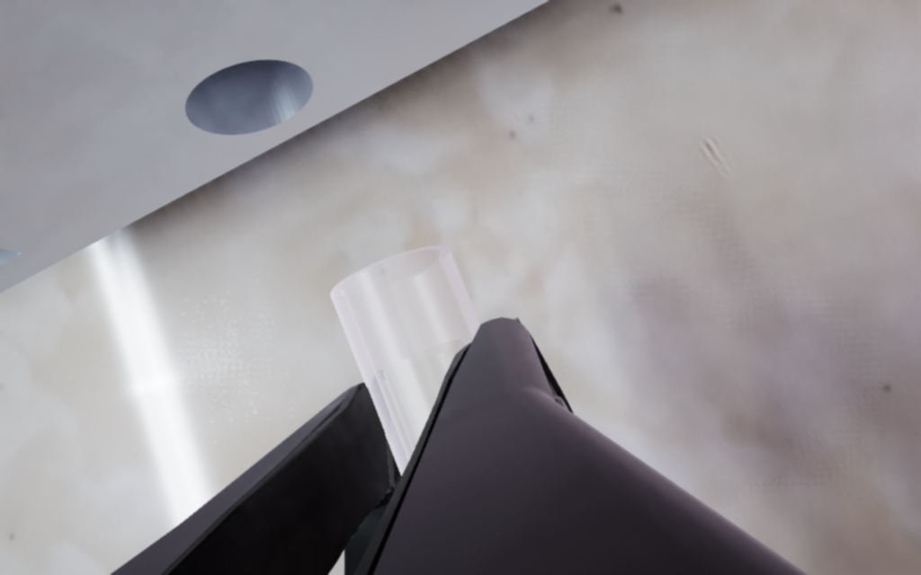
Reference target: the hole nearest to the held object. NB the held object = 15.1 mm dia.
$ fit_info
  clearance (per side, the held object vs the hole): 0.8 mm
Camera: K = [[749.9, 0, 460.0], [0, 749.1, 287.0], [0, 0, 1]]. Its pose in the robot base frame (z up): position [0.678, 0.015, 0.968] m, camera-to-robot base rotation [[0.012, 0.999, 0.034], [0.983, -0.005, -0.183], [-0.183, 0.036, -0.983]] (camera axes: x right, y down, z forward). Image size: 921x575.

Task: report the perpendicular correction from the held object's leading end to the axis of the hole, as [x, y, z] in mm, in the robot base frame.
[4.1, -9.2, -1.0]
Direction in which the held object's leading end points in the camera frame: [-0.37, -0.91, 0.16]
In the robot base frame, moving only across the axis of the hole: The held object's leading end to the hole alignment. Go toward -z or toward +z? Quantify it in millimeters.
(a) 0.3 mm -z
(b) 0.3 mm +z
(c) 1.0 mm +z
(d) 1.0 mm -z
d
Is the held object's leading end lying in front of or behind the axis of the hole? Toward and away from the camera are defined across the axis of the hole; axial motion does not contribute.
In front
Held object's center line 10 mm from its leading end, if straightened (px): [419, 350]
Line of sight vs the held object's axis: 77.6°
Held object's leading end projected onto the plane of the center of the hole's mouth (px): [313, 61]
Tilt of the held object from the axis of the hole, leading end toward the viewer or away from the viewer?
Toward
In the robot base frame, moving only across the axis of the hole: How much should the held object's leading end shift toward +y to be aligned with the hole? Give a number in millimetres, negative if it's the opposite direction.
-9.2
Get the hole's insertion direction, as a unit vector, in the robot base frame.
[-0.90, -0.38, -0.20]
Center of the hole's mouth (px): [251, 99]
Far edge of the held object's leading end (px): [392, 285]
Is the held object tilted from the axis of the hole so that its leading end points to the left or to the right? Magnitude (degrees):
1.5° left
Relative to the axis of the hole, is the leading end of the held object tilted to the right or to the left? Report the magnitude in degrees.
1.5° left
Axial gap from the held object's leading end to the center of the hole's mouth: 29.8 mm
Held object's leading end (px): [390, 272]
